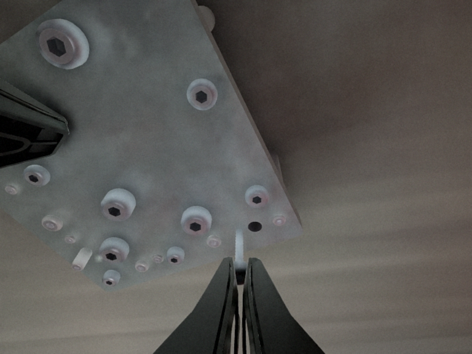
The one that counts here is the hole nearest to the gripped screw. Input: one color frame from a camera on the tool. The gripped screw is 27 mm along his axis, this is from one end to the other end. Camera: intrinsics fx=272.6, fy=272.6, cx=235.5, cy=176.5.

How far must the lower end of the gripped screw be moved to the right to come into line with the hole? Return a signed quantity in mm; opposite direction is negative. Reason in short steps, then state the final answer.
Leading end at [239, 231], hole at [254, 226]
Gap along the axis ≈ 0.4 mm
Pushed straight in, it lands at [239, 230]
Its miss has a component of 15.6 px to the left
Scale that way ≈ 2.27 px/mm
Offset = 15.6 / 2.27 = 6.9 mm
=> 6.9

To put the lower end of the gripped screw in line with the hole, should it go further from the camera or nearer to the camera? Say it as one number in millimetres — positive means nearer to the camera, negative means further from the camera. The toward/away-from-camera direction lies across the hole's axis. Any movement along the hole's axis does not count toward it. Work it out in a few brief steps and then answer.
Leading end at [239, 231], hole at [254, 226]
Gap along the axis ≈ 0.4 mm
Pushed straight in, it lands at [239, 230]
Its miss has a component of 3.6 px further from the camera
Scale that way ≈ 1.63 px/mm
Offset = 3.6 / 1.63 = 2.2 mm
=> 2.2

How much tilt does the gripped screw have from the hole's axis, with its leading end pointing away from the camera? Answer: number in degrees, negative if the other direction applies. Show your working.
Leading end at [239, 231]
20 mm back along its center line: [239, 263]
If it were straight, that would be at [238, 268]
The difference has a component of 5.1 px nearer to the camera
At about 1.7 px/mm, that's 5.1 / 1.7 = 3.0 mm
Its back end leans asin(3.0 / 20) = 9° that way, so its leading end points further from the camera
=> 9

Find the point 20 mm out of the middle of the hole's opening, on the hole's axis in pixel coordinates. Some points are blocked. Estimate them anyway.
[256, 264]

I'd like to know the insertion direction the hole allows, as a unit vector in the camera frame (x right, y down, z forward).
[0.03, -0.56, 0.83]

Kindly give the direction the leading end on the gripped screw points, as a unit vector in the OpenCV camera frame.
[0.01, -0.43, 0.90]

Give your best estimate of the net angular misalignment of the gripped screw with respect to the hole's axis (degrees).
9 deg
